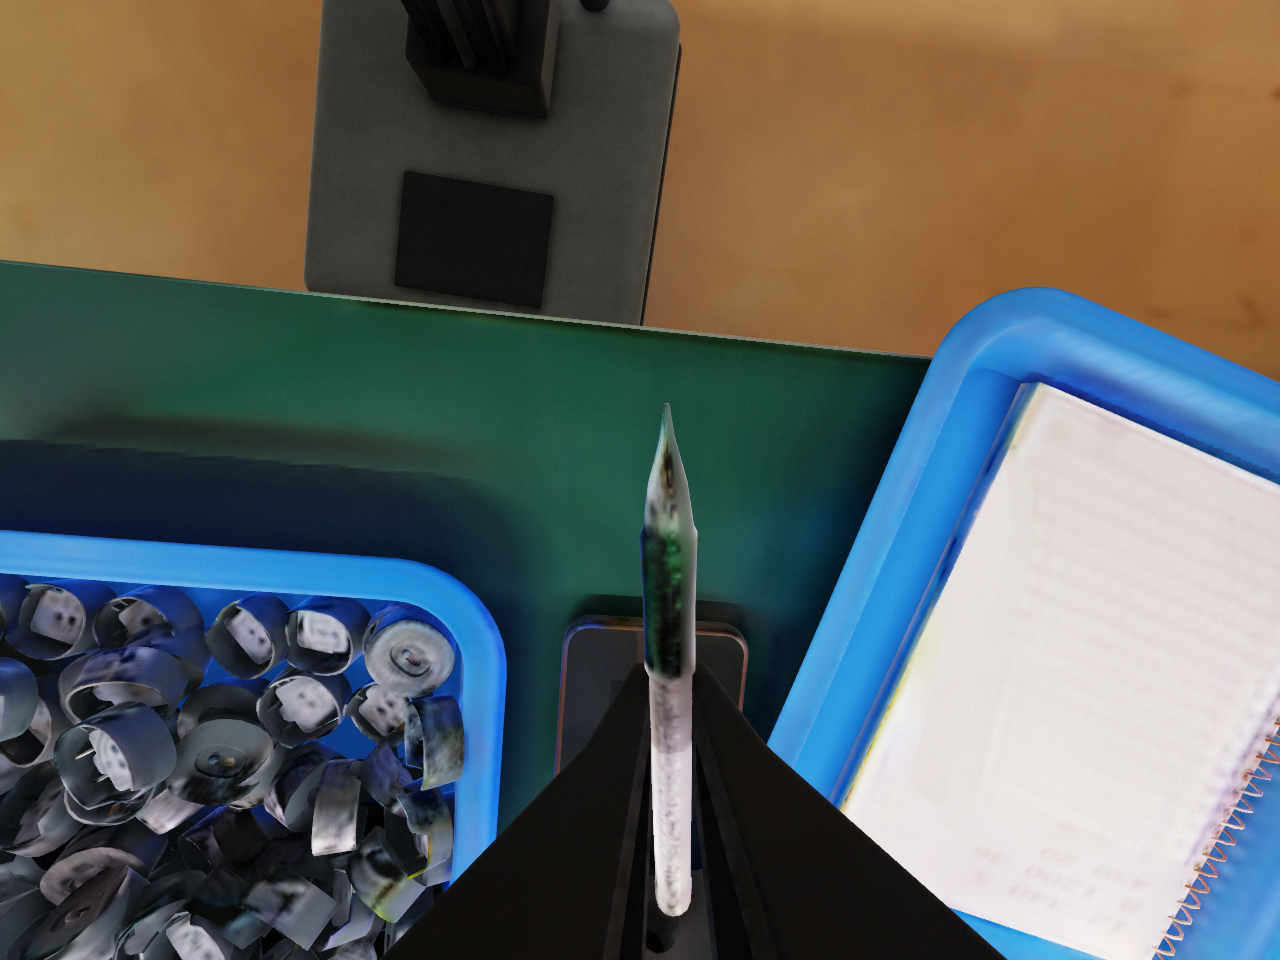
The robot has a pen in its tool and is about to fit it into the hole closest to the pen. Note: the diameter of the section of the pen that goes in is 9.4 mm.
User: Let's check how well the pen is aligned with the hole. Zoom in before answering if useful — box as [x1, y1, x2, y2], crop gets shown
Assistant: [580, 760, 780, 960]
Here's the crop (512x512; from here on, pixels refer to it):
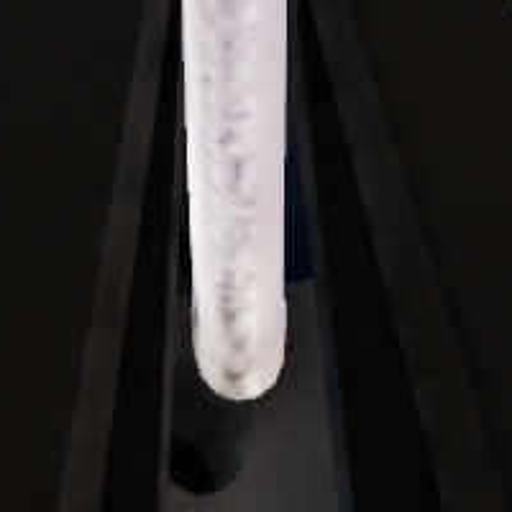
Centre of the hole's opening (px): (200, 422)
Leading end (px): (239, 355)
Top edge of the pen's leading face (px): (236, 304)
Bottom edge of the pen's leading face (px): (241, 408)
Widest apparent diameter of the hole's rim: 138 px
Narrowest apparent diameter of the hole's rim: 107 px
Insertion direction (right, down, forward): [-0.09, 0.78, 0.62]
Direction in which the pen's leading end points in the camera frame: [0.03, 0.90, 0.44]
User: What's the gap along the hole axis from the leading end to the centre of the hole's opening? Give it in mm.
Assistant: Can't tell exactly from nearly end-on: about 4 to 24 mm. A side view would help.
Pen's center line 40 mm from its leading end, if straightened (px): (302, 215)
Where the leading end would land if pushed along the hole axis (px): (227, 380)
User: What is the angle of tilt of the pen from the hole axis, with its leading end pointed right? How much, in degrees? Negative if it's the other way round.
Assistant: 7
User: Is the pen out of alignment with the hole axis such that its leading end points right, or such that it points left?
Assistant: Right
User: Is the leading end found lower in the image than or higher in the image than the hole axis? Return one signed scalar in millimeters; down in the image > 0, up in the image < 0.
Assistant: -3.5
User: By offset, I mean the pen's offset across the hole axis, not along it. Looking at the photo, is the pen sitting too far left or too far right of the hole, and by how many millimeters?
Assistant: Too far right, 2.9 mm
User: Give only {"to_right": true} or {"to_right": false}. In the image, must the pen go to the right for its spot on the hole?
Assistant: {"to_right": false}
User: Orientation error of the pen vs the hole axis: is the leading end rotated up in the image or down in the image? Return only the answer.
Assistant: Down
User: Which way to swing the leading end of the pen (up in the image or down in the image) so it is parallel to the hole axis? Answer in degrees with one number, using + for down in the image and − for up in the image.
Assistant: -12
